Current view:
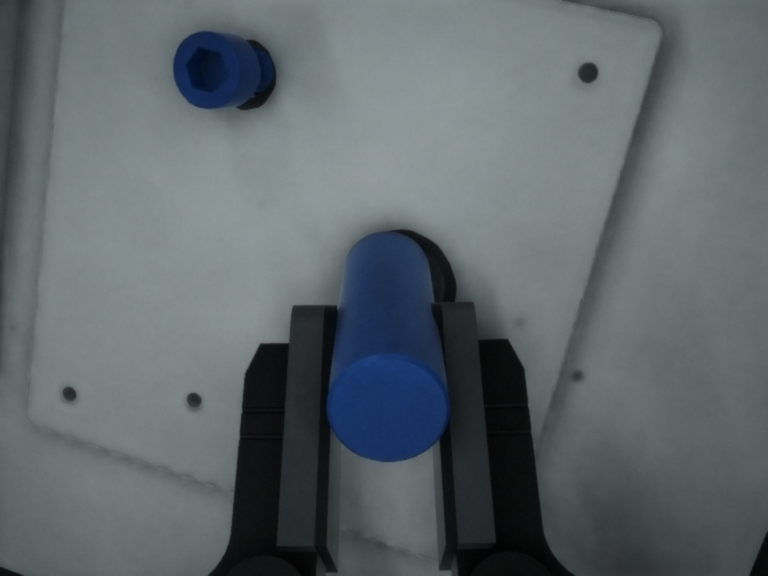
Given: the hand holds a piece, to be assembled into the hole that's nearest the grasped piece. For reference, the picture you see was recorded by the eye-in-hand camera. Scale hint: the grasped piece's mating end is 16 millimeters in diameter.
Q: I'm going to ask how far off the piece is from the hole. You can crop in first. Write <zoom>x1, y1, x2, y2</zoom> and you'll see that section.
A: <zoom>160, 130, 480, 450</zoom>
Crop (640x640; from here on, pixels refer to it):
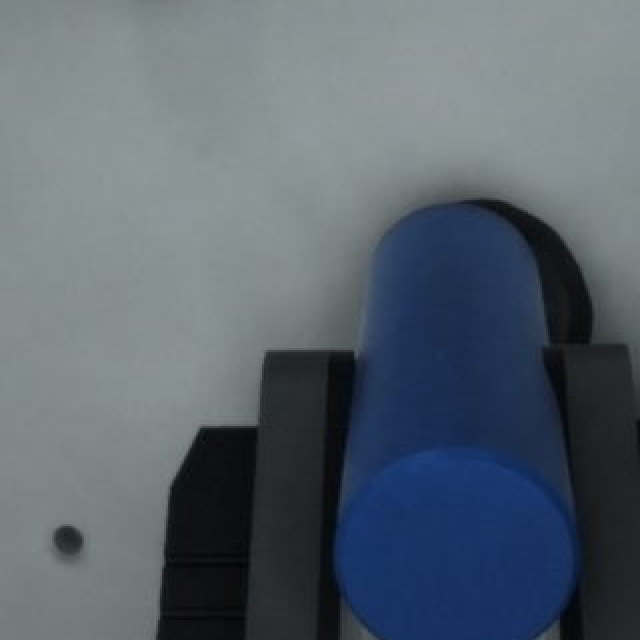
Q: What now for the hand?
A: Swing the piece's back end 13.3° left and 8.1° up in the image, pivoting on its leading end. Move the piece 1.6 mm right and 3.5 mm down in the image. Then slide it straight in.
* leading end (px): (453, 282)
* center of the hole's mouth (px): (479, 310)
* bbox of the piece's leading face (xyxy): [367, 200, 539, 361]
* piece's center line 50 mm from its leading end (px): (452, 560)
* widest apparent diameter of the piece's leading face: 172 px
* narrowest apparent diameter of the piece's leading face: 160 px
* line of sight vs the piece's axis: 21.0°
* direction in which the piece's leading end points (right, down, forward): [0.00, -0.38, 0.93]
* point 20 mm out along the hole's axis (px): (427, 365)
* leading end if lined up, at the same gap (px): (469, 320)
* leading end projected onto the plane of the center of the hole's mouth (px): (463, 273)
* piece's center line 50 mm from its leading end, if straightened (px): (271, 451)
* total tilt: 15.7°
